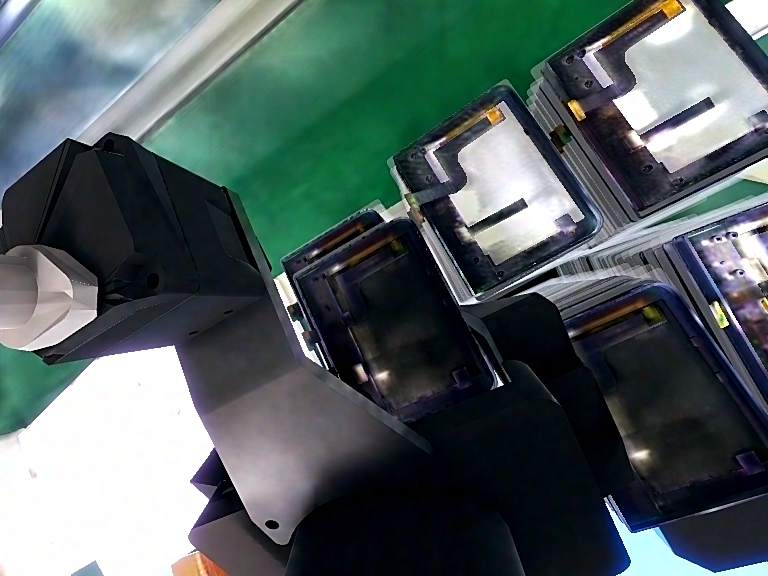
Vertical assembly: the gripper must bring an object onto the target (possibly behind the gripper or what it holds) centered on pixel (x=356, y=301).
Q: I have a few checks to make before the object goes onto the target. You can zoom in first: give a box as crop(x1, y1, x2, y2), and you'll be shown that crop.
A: crop(200, 176, 600, 576)
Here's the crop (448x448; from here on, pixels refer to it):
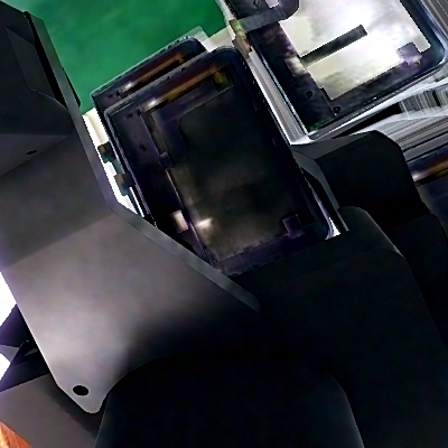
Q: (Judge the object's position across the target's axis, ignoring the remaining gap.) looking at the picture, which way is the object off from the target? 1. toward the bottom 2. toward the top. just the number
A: 1
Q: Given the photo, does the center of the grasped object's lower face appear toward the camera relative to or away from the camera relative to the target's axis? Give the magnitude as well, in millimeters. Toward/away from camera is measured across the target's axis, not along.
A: 27 mm toward
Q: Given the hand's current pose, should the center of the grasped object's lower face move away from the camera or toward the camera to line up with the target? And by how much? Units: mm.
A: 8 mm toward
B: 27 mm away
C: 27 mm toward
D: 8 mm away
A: B
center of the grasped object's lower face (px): (213, 169)
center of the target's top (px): (175, 140)
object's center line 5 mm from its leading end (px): (211, 170)
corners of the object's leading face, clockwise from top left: (102, 111), (239, 30), (352, 241), (188, 305)
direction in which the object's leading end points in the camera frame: [0.24, 0.03, 0.97]
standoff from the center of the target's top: 18 mm
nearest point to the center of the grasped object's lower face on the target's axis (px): (164, 140)
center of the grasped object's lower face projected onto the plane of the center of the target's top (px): (219, 165)
